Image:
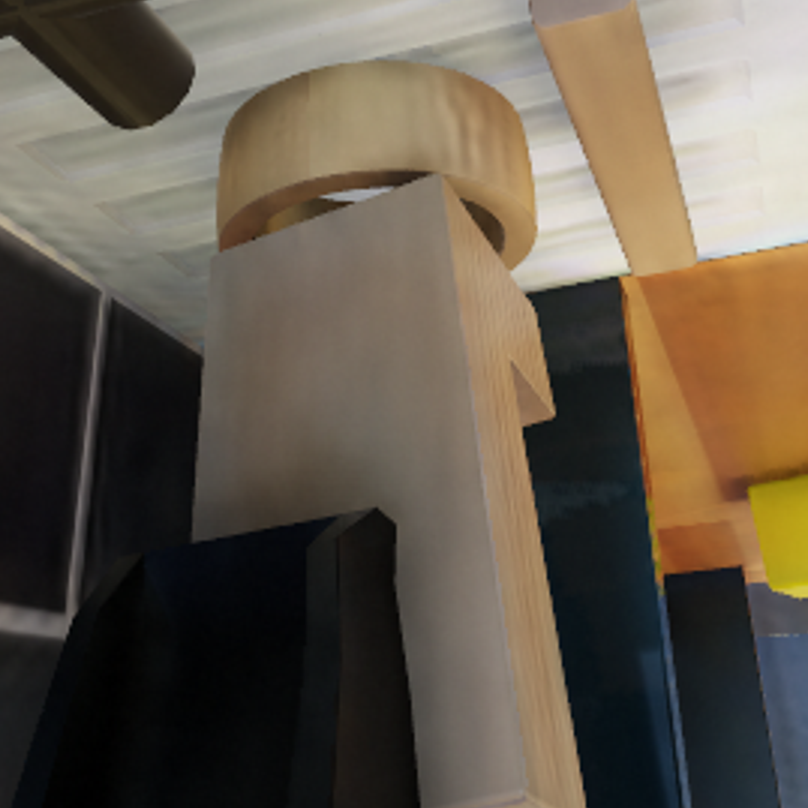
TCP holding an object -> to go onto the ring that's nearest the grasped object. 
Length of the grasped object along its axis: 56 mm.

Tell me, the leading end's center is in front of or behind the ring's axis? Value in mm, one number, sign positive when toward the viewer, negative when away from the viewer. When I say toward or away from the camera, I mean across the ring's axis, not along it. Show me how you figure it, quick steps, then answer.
Leading end at [380, 282], ring at [379, 246]
Gap along the axis ≈ 7.2 mm
Pushed straight on, it lands at [378, 226]
Its miss has a component of 20.4 px toward the viewer
Scale that way ≈ 3.58 px/mm
Offset = 20.4 / 3.58 = 5.7 mm
=> +5.7
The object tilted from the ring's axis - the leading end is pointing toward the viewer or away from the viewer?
away
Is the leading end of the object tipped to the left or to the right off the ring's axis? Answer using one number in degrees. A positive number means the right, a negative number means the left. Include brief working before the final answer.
Leading end at [380, 282]
30 mm back along its center line: [400, 538]
If it were straight, that would be at [393, 558]
The difference has a component of 7.5 px to the right
At about 10.14 px/mm, that's 7.5 / 10.14 = 0.7 mm
Its back end leans asin(0.7 / 30) = 1° that way, so its leading end points to the left
=> -1
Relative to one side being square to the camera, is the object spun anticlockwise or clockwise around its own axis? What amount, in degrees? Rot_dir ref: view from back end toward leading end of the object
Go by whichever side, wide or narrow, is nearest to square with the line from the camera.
anticlockwise, 23 deg
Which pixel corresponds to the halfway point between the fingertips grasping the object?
[285, 571]
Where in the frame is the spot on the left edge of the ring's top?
[217, 255]
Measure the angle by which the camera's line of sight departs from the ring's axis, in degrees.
65 deg
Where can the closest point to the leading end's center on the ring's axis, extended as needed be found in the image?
[381, 301]
